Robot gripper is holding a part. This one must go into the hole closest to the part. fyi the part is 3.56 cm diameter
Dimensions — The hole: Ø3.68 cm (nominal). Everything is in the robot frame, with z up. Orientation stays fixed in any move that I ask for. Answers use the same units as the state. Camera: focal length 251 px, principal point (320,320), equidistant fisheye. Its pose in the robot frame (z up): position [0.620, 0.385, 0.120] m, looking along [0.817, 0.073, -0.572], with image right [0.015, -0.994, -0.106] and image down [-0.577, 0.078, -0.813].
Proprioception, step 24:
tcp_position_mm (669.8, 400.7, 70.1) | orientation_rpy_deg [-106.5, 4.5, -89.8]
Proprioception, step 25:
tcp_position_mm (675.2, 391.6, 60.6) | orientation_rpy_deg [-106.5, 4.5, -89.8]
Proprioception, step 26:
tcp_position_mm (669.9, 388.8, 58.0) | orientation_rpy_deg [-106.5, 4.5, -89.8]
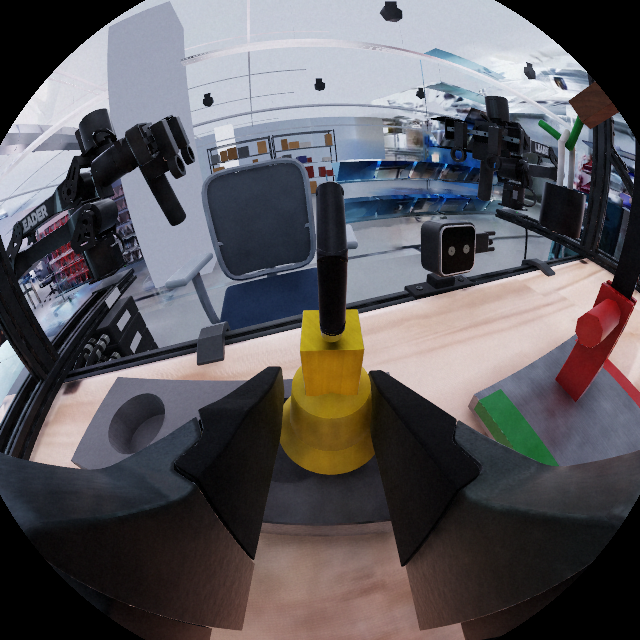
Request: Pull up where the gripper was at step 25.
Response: (675.2, 391.6, 60.6)
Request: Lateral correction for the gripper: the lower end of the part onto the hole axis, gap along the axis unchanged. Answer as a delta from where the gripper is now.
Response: (0.2, 16.2, 0.0)
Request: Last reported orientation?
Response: [-106.5, 4.5, -89.8]
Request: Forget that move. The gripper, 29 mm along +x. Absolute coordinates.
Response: (698.9, 388.8, 58.0)
